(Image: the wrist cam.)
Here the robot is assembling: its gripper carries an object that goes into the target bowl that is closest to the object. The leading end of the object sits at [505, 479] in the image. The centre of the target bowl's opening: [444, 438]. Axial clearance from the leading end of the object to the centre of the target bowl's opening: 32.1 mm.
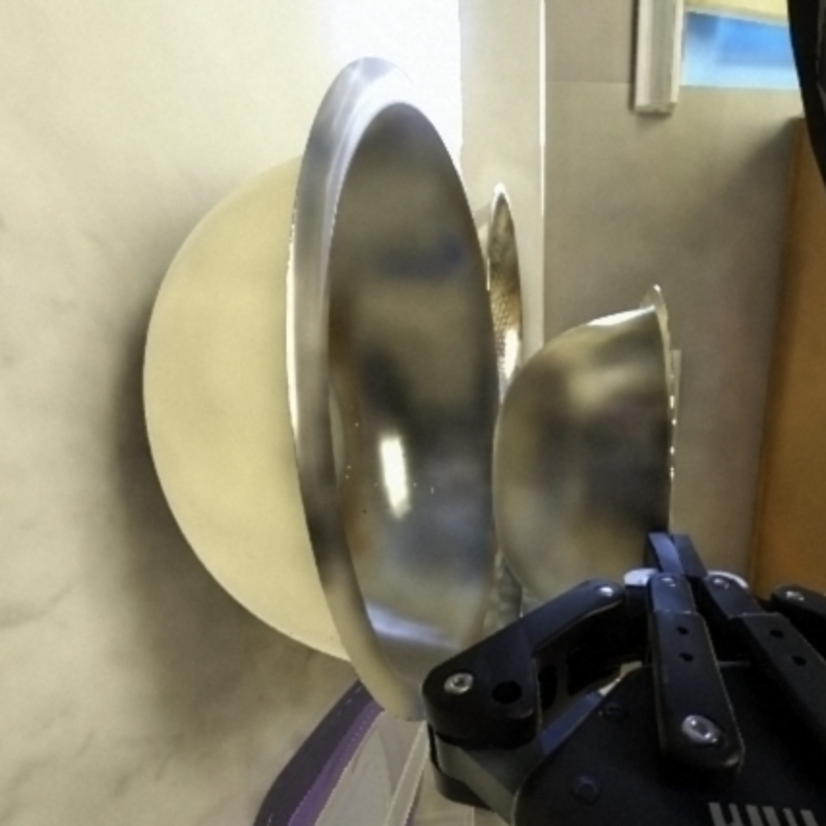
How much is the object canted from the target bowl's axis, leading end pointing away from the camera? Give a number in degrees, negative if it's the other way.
0.7
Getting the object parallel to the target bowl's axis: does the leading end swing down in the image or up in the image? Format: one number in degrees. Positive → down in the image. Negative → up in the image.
0.1
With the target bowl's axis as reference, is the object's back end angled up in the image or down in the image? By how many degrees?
0.1° down
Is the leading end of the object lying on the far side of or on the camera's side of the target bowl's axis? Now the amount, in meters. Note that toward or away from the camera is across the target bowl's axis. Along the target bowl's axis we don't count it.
Can't tell exactly from this view: somewhere between 0.0070 m to the far side and 0.0220 m to the far side. A closer look or another angle would help.
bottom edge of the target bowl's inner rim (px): [450, 654]
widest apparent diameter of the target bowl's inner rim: 549 px
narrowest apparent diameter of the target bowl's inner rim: 178 px
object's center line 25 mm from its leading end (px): [549, 479]
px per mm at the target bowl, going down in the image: 1.9
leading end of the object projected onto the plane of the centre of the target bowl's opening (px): [450, 477]
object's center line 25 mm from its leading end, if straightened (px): [549, 479]
